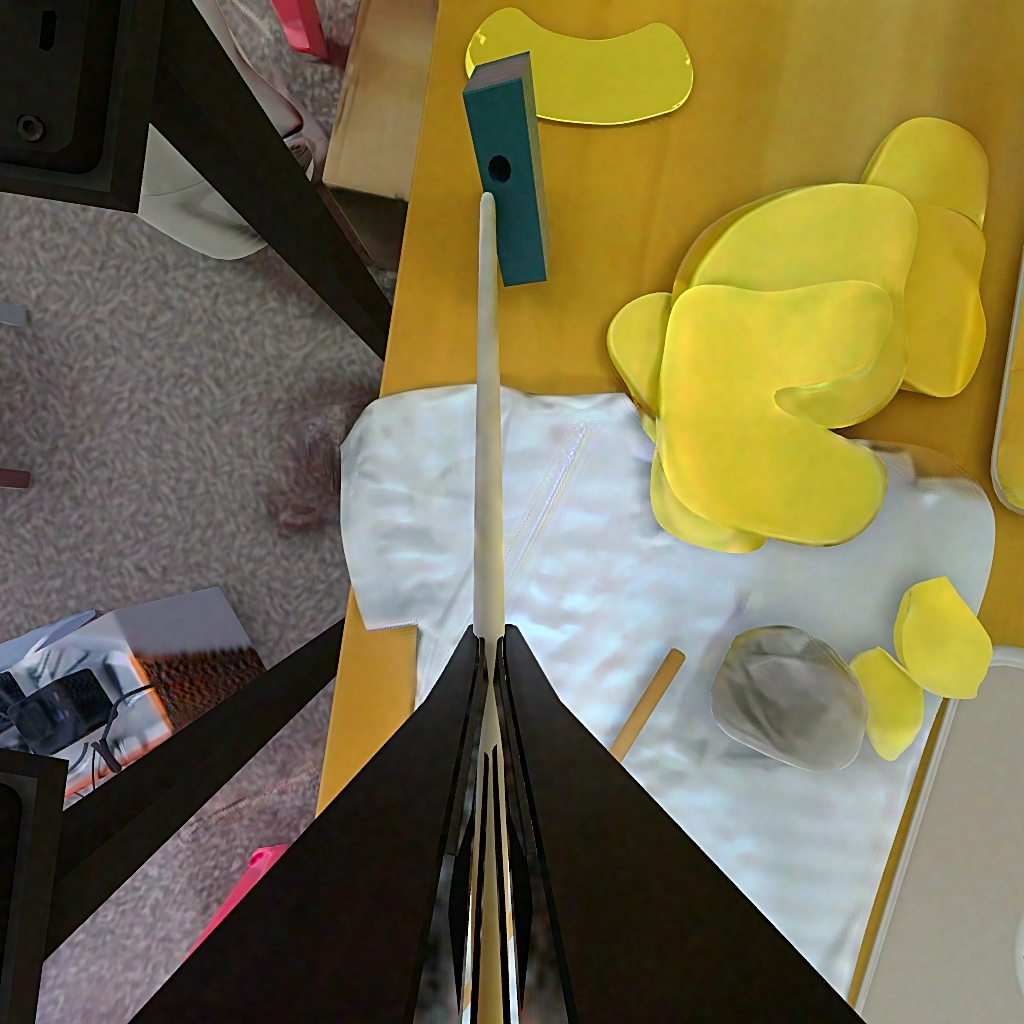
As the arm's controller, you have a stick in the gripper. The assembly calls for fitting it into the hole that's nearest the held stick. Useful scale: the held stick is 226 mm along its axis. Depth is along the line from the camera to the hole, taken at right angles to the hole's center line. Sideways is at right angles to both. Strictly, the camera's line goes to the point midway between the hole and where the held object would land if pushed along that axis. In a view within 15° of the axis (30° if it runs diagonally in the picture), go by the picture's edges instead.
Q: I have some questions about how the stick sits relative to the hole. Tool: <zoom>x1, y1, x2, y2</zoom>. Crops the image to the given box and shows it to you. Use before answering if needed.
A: <zoom>410, 120, 550, 260</zoom>
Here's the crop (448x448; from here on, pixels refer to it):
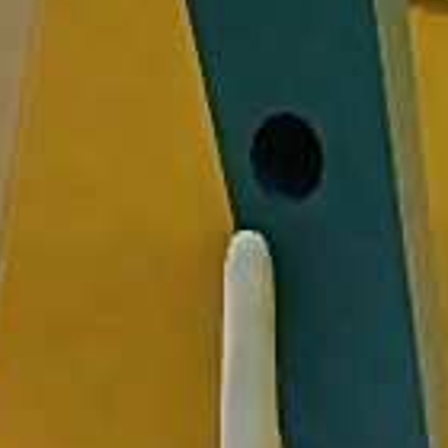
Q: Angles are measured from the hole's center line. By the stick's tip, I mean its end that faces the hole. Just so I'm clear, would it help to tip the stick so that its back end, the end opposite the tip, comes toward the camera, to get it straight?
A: Yes
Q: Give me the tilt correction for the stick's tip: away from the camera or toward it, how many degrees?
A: Away from the camera, 10.8°
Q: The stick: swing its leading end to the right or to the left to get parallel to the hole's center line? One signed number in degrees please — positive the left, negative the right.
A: -11.5
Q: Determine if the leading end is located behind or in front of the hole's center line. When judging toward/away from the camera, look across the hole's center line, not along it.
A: Behind
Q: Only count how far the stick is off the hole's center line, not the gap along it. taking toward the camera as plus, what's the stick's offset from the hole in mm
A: -5.8 mm
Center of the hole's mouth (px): (286, 159)
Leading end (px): (248, 244)
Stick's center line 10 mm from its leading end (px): (249, 317)
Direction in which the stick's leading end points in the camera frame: [-0.02, -0.96, 0.27]
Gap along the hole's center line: 6.4 mm
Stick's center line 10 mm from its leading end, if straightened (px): (235, 290)
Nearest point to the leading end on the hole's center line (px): (279, 187)
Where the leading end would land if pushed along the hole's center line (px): (256, 216)
